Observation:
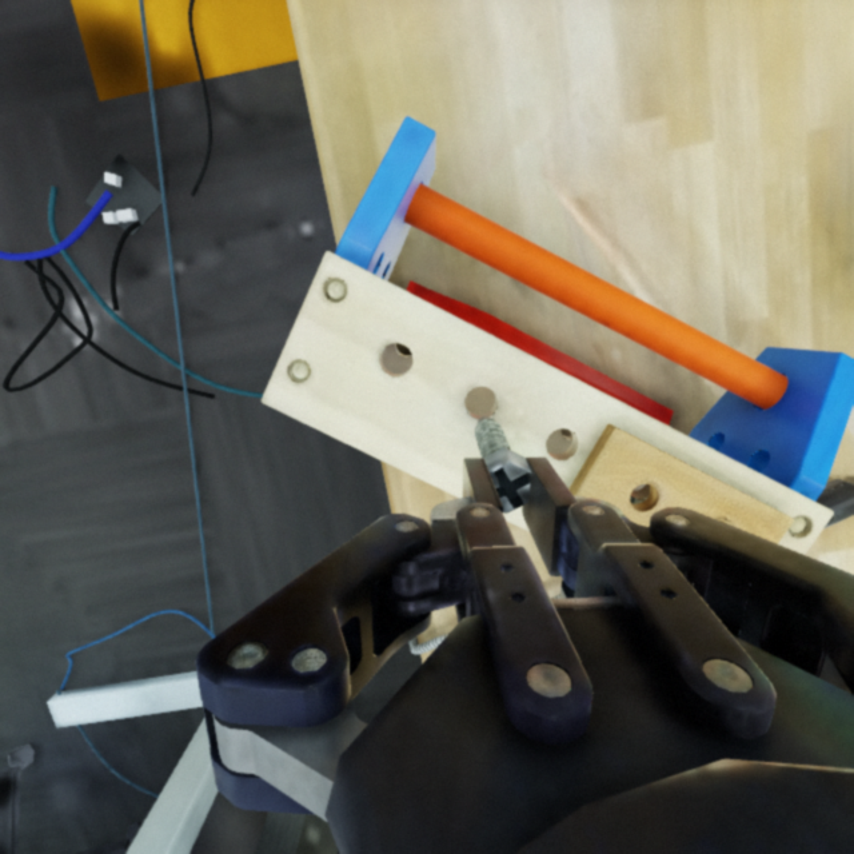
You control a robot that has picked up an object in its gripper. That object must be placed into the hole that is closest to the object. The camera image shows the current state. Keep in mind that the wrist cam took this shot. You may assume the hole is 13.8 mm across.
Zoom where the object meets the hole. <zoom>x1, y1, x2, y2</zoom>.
<zoom>400, 360, 540, 500</zoom>
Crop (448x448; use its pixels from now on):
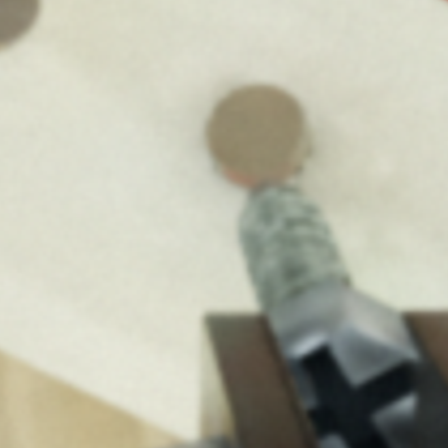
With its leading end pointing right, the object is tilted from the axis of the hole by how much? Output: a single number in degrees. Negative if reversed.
-3
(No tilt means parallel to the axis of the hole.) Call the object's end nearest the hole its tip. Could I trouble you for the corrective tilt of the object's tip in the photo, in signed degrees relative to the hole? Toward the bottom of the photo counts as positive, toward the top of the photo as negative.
+12°
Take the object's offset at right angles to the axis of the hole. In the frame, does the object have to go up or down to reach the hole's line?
It has to go up in the frame.
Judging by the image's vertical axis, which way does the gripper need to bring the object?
Up
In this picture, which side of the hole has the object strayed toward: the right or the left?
It has strayed toward the right.
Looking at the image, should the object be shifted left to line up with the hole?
Yes
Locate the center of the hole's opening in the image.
[258, 136]
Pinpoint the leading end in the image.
[273, 203]
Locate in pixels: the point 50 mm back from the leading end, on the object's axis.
[342, 403]
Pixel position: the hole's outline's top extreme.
[259, 84]
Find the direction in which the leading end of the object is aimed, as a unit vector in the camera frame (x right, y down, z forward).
[-0.04, -0.41, 0.91]
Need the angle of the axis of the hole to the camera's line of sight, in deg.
11°
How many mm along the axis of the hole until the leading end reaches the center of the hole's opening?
Unclear from nearly end-on: about 0 to 22 mm. A side view would help.
